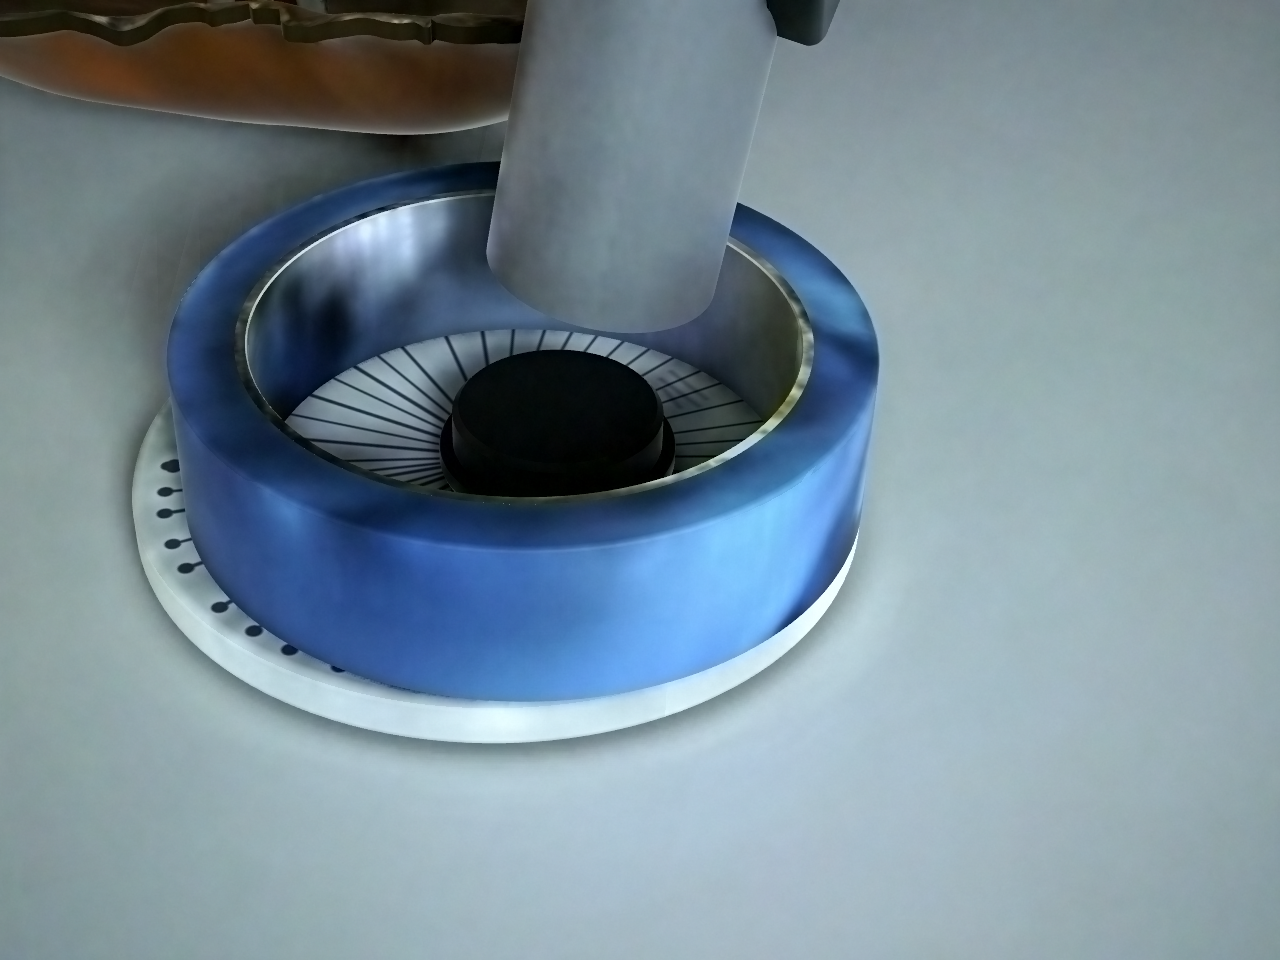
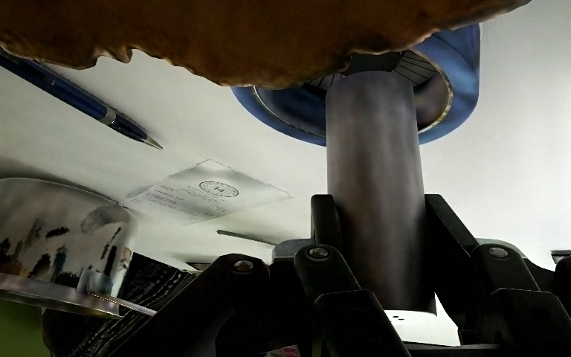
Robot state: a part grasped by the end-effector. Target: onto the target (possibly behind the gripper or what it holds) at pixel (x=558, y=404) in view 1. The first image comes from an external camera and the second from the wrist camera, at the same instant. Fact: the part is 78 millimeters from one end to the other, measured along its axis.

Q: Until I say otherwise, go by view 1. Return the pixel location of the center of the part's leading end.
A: (601, 266)

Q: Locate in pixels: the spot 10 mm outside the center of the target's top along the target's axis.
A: (558, 344)

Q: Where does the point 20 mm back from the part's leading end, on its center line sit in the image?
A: (628, 136)

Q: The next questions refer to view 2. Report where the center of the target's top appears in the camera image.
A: (361, 58)

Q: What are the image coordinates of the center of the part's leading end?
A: (368, 96)

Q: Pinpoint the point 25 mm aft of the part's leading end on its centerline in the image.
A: (372, 158)

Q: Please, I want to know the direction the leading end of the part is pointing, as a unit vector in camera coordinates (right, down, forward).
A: [0.01, -0.91, 0.41]

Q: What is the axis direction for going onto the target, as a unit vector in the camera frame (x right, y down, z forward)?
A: [0.16, -0.92, 0.37]

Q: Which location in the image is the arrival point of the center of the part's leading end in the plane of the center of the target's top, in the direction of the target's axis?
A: (374, 51)

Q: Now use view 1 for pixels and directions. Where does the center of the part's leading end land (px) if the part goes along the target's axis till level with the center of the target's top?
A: (598, 388)

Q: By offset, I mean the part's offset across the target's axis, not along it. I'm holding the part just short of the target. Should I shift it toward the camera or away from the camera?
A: I should shift it toward the camera.

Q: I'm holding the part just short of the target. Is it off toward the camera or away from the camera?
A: It's off away from the camera.

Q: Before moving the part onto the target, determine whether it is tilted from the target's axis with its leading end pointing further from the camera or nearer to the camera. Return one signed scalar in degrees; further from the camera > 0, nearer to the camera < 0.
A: 1
